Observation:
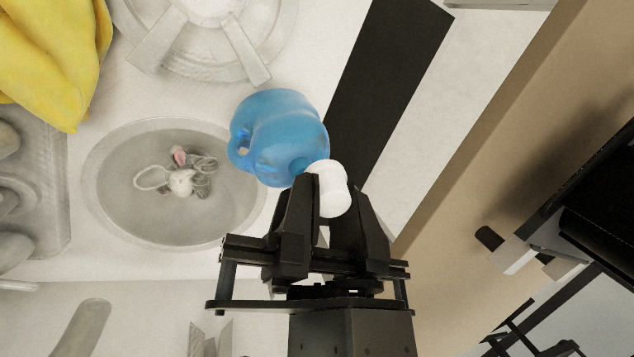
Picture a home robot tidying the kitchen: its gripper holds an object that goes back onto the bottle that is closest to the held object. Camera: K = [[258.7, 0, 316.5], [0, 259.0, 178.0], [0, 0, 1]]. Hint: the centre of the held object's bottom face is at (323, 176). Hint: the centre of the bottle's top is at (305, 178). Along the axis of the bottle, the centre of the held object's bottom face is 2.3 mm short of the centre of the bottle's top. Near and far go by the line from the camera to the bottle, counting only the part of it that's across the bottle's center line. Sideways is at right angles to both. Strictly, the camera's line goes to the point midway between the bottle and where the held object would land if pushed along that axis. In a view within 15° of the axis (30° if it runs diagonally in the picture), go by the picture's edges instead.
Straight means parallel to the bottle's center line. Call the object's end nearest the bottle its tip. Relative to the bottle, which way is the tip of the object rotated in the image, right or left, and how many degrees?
Right, 9 degrees
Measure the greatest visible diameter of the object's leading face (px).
44 px
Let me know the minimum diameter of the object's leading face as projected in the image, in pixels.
33 px
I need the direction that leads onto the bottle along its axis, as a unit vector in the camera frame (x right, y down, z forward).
[-0.31, -0.54, 0.78]
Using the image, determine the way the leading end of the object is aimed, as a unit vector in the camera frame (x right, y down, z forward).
[-0.19, -0.63, 0.75]
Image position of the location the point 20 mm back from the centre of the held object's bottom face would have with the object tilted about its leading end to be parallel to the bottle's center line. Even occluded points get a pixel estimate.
(336, 197)
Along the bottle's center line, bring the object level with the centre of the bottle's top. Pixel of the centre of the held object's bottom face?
(322, 174)
